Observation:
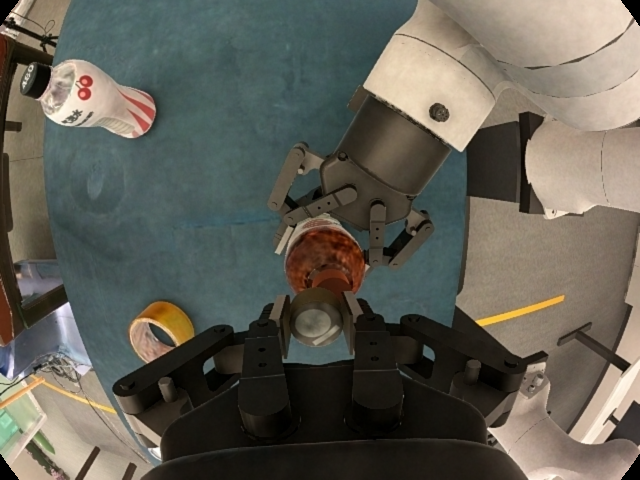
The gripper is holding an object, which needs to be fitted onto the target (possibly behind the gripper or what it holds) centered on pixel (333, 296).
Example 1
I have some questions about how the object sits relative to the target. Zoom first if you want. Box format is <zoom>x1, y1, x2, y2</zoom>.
<zoom>240, 220, 390, 370</zoom>
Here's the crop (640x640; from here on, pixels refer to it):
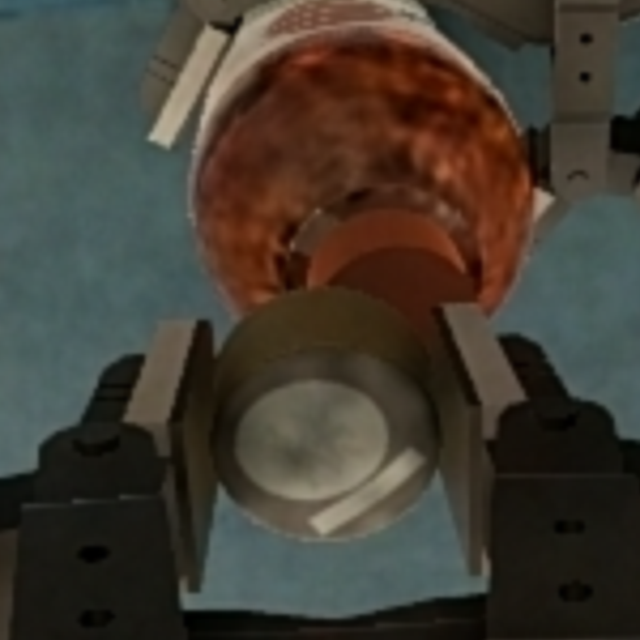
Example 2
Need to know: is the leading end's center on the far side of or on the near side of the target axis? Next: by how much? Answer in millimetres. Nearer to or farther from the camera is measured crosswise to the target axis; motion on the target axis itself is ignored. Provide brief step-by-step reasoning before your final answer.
Leading end at (323, 387), target at (397, 324)
Gap along the axis ≈ 10.2 mm
Pushed straight on, it lands at (318, 355)
Its miss has a component of 13.6 px to the far side
Scale that way ≈ 6.09 px/mm
Offset = 13.6 / 6.09 = 2.2 mm
=> Far side, 2.2 mm
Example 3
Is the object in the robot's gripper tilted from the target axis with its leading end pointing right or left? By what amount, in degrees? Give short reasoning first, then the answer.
Leading end at (323, 387)
10 mm back along its center line: (325, 421)
If it were straight, that would be at (327, 421)
The difference has a component of 2.2 px left
At about 7.63 px/mm, that's 2.2 / 7.63 = 0.3 mm
Its tail end leans asin(0.3 / 10) = 2° that way, so its leading end points right
=> Right, 2°
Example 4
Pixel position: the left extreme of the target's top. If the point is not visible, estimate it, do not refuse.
(313, 342)
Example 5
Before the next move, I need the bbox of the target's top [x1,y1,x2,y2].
[311, 245, 481, 399]
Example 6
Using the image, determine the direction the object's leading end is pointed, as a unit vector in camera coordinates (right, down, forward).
[-0.05, -0.21, 0.98]
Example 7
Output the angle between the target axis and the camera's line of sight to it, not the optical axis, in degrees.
25°
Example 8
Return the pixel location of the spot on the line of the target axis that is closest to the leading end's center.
(406, 354)
